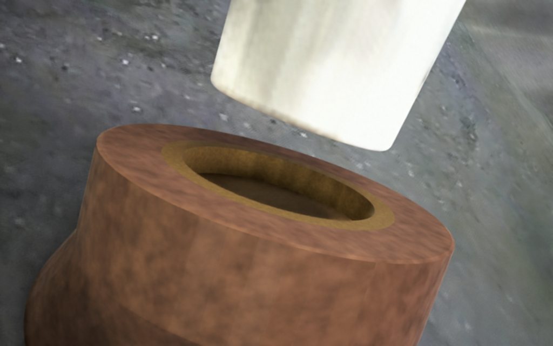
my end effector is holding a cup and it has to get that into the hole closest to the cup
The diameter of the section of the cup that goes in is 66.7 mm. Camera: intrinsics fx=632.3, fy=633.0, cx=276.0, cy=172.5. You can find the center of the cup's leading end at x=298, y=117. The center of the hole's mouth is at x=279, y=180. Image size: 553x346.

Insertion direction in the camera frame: [-0.28, 0.93, 0.23]
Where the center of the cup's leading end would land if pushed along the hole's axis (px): x=279, y=180
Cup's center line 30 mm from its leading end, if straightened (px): x=324, y=30

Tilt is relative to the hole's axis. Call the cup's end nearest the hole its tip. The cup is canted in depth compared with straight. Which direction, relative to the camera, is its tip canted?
Toward the camera
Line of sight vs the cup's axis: 84°
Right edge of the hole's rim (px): x=374, y=208
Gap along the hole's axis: 23.2 mm
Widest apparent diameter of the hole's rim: 200 px
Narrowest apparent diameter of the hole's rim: 48 px
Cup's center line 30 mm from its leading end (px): x=331, y=32

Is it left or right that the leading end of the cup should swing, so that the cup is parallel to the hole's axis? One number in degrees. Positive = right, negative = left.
+4
